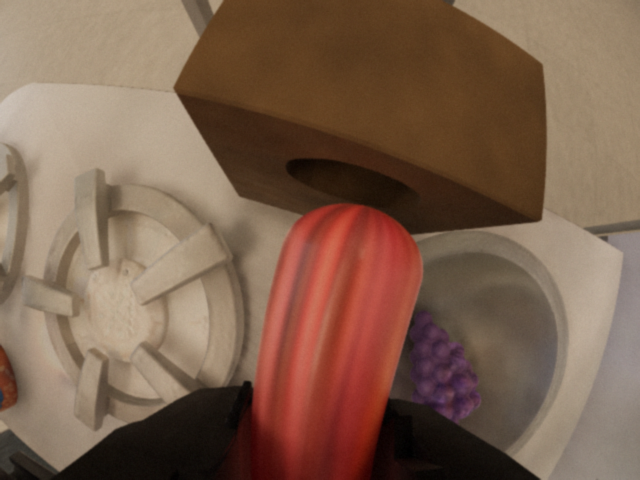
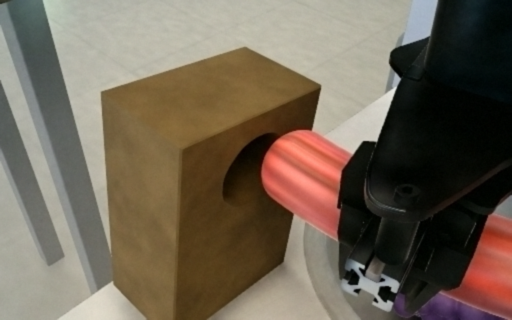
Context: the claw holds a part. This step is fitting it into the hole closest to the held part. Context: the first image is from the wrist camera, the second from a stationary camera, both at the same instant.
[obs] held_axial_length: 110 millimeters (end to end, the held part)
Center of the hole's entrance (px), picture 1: [352, 186]
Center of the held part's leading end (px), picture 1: [348, 204]
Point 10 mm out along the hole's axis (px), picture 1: [340, 229]
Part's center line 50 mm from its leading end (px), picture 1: [333, 447]
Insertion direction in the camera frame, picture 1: [0.27, -0.96, 0.07]
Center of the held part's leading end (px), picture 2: [267, 157]
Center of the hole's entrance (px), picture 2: [253, 170]
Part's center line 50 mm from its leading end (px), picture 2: [411, 218]
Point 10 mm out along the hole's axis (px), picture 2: [274, 184]
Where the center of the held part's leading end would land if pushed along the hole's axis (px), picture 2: [253, 148]
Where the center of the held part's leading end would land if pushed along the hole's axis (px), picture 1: [357, 173]
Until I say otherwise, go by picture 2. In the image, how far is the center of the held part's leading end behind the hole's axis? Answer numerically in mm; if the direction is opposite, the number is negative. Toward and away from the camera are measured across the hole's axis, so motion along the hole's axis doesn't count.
-8.1
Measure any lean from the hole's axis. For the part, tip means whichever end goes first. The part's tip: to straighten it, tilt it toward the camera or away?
Away, by 9°.
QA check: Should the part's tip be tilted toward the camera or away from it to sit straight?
The tip should be tilted 9° away from the camera.
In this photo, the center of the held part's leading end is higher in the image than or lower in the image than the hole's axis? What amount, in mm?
Higher, 6.2 mm
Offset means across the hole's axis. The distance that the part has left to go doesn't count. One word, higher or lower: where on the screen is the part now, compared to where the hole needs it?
higher
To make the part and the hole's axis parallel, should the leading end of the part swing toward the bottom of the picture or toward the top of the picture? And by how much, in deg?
Up, 9°
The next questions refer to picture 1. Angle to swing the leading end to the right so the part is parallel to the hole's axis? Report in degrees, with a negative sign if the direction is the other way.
13
